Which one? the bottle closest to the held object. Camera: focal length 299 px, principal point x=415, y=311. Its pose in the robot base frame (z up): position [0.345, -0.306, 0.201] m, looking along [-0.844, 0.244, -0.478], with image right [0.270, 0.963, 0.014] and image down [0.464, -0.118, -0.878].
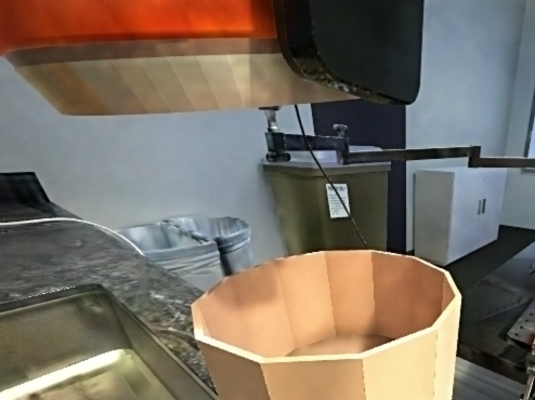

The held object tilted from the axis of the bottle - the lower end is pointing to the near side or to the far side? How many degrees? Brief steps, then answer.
If it were straight, the held object would be seen about 96° from end-on
It's seen about 88° from end-on
Its upper end leans 96 - 88 = 8° to the near side, so its lower end points to the far side
Final answer: Far side, 8 degrees
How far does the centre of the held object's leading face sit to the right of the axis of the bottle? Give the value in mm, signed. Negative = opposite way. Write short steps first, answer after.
Lower end at x=257, y=97, bottle at x=336, y=285
Gap along the axis ≈ 41.6 mm
Pushed straight on, it lands at x=291, y=272
Its miss has a component of 42.4 px left
Scale that way ≈ 3.79 px/mm
Offset = 42.4 / 3.79 = 11.2 mm
Final answer: -11.2
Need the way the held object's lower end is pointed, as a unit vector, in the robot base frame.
[-0.15, 0.10, -0.98]
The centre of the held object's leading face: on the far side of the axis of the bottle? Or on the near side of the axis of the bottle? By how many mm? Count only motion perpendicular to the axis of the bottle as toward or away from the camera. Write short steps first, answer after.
Lower end at x=257, y=97, bottle at x=336, y=285
Gap along the axis ≈ 41.6 mm
Pushed straight on, it lands at x=291, y=272
Its miss has a component of 18.8 px to the far side
Scale that way ≈ 1.33 px/mm
Offset = 18.8 / 1.33 = 14.1 mm
Final answer: Far side, 14.1 mm
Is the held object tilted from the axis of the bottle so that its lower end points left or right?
Right
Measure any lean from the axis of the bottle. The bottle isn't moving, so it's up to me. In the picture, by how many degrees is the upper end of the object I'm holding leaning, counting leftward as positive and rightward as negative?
6°
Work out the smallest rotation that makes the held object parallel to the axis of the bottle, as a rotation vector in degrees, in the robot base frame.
[-6, -9, 0]
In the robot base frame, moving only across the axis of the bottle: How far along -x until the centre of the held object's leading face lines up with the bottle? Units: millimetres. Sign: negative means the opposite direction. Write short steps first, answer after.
Move right ≈ 11.2 mm, along [-0.07, 1.00, 0.00]
Move to the far side ≈ -14.2 mm, along [-1.00, -0.07, 0.00]
x: 11.2 × -0.07 + -14.2 × -1.0 = 13.4 mm
Final answer: -13.4
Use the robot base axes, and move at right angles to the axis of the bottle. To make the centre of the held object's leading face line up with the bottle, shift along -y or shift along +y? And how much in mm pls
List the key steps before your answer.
Move right ≈ 11.2 mm, along [-0.07, 1.00, 0.00]
Move to the far side ≈ -14.2 mm, along [-1.00, -0.07, 0.00]
y: 11.2 × 1.0 + -14.2 × -0.07 = 12.2 mm
Final answer: +y, 12.2 mm
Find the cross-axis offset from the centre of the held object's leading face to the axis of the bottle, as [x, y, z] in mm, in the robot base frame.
[13.3, 12.2, 0.0]
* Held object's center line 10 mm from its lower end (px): x=239, y=37
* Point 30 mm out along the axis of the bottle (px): x=321, y=158
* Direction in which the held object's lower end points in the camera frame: [0.04, 0.78, 0.62]
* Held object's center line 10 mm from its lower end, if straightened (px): x=245, y=39
